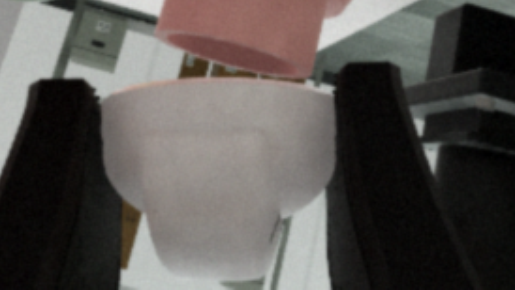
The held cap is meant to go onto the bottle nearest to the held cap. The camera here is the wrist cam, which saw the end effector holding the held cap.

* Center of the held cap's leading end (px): x=221, y=99
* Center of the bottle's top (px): x=232, y=55
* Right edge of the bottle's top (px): x=311, y=76
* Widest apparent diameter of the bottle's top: 164 px
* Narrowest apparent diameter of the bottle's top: 27 px
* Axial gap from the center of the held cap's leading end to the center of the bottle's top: 4.7 mm
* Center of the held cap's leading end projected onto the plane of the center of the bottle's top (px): x=231, y=60
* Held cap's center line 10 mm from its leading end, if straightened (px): x=199, y=185
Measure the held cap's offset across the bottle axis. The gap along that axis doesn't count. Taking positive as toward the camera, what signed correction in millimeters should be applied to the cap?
+4.1 mm
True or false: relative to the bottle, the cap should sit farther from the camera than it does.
False
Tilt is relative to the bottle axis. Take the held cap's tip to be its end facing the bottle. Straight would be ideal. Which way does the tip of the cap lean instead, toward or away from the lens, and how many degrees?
Away from the lens, 4°
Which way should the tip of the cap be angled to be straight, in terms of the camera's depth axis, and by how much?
Toward the camera, 4°
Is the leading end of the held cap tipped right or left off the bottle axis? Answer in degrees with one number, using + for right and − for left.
-14
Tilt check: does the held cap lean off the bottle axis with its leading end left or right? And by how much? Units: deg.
14 degrees left
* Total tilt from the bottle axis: 14 degrees
